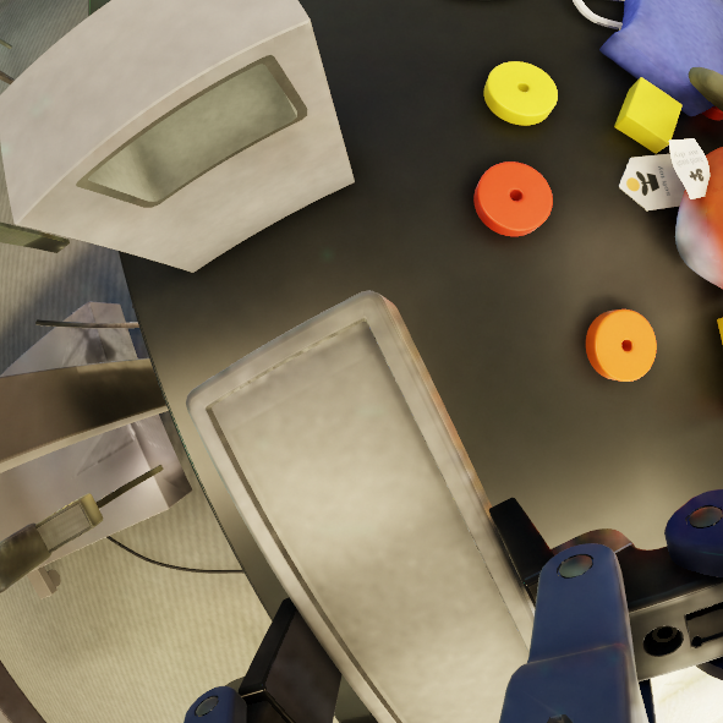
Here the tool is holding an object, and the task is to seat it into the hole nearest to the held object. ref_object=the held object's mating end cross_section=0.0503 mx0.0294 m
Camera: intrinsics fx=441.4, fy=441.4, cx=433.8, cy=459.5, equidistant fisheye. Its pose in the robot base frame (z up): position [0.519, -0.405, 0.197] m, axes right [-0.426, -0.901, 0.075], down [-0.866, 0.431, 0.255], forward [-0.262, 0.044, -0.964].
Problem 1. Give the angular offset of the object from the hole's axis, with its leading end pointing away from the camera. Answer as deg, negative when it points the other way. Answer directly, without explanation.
2

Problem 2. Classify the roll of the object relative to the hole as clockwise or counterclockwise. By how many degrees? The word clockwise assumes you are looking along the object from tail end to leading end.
0°

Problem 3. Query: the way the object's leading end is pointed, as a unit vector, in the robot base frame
[1.00, 0.00, -0.04]

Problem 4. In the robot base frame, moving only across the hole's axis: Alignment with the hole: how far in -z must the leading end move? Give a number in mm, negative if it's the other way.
6.0

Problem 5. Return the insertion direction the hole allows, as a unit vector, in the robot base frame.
[1.00, 0.00, 0.00]

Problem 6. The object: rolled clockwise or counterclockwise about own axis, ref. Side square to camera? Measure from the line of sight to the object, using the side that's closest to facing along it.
counterclockwise

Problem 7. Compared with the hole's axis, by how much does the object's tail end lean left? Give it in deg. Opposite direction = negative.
0

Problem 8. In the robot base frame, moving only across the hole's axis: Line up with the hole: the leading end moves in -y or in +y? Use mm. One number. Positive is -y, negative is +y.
-1.7

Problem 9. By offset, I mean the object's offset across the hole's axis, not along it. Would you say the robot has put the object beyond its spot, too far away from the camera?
No

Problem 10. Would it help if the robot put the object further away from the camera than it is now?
Yes

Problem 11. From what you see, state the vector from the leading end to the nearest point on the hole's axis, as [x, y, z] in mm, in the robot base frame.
[0.0, 1.7, -6.0]

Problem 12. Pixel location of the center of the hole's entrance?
(198, 139)

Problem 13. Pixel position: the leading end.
(291, 340)

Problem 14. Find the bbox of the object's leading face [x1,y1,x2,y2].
[183, 286, 387, 395]

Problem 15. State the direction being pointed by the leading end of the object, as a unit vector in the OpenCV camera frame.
[-0.43, -0.87, -0.23]

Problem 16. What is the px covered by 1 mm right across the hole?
3.7

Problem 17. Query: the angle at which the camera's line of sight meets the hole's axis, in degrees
54°

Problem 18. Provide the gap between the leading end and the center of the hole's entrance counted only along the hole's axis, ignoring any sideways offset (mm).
65.8 mm

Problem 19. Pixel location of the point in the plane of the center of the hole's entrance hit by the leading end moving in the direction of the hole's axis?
(194, 127)
